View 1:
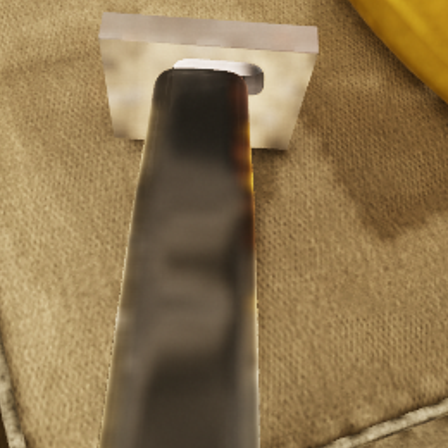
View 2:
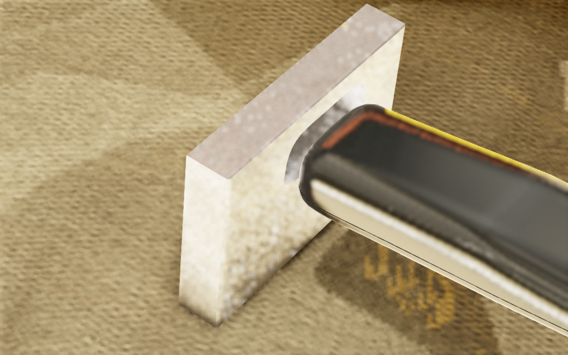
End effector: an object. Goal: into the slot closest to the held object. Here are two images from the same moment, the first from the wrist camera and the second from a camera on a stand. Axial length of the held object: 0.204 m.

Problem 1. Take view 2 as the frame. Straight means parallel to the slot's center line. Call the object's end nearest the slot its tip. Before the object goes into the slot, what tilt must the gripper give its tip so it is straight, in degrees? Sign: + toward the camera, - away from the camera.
+5°
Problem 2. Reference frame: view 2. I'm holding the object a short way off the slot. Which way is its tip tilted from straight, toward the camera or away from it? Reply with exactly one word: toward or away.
away
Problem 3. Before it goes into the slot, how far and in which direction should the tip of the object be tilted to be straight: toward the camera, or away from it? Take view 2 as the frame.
5° toward the camera
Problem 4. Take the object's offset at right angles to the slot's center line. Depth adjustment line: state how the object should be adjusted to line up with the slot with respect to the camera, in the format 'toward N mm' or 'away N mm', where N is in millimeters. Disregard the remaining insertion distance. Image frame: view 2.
away 7 mm
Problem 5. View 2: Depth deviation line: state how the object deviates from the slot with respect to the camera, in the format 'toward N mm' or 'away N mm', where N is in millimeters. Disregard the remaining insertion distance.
toward 7 mm
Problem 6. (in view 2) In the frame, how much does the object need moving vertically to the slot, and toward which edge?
3 mm, toward the top edge
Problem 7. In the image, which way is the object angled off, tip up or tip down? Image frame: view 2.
Tip down
